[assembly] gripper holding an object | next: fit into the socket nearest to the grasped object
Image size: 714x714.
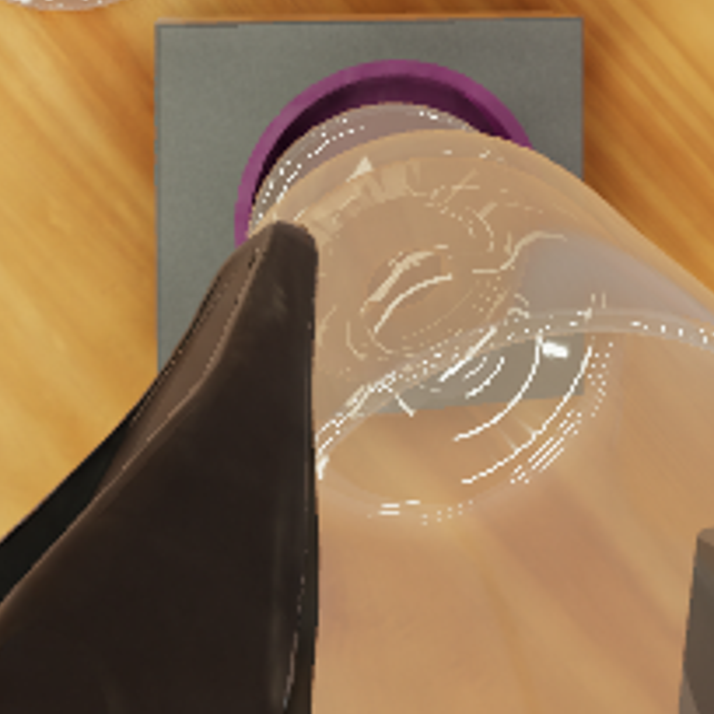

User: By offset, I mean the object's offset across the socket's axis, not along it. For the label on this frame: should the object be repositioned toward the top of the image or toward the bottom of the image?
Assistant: Top
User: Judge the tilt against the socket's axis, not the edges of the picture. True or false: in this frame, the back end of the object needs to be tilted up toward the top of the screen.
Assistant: True
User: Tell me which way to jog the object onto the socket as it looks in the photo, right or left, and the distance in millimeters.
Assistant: Right, 3.5 millimeters
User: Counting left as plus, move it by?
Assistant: -3.5 mm
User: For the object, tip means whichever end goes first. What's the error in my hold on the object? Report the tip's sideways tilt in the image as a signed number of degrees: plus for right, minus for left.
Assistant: 2°
